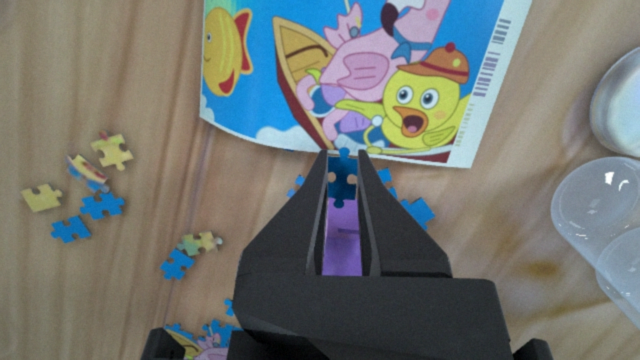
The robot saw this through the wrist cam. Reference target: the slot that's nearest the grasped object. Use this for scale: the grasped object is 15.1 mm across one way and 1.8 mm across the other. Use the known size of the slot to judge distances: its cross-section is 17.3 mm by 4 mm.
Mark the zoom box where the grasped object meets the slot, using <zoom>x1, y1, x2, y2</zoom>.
<zoom>270, 130, 410, 270</zoom>
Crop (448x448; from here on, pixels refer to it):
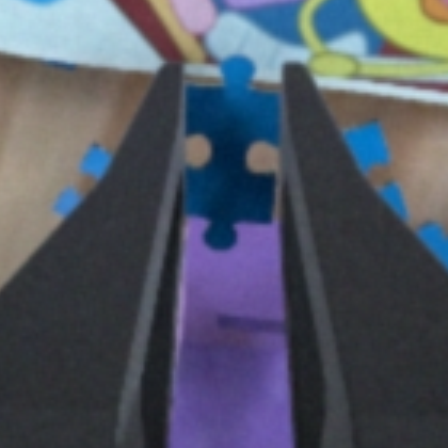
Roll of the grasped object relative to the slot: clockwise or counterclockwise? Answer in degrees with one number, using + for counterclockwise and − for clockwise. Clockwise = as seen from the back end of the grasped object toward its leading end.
-3
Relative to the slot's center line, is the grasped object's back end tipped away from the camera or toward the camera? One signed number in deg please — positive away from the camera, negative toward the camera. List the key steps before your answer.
If it were straight, the grasped object would be seen about 62° from end-on
It's seen about 70° from end-on
Its back end leans 70 - 62 = 8° away from the camera, so its leading end points toward the camera
Final answer: 8
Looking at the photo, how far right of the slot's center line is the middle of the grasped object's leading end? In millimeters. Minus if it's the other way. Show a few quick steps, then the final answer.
Leading end at [218, 249], slot at [272, 326]
Gap along the axis ≈ 12.1 mm
Pushed straight in, it lands at [209, 317]
Its miss has a component of 63.6 px left
Scale that way ≈ 6.47 px/mm
Offset = 63.6 / 6.47 = 9.8 mm
Final answer: -9.8
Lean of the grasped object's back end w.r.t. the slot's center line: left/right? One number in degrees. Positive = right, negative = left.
-1
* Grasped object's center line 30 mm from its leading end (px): [239, 54]
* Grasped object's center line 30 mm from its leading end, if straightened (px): [242, 62]
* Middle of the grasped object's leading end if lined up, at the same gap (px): [283, 258]
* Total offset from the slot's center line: 9.8 mm
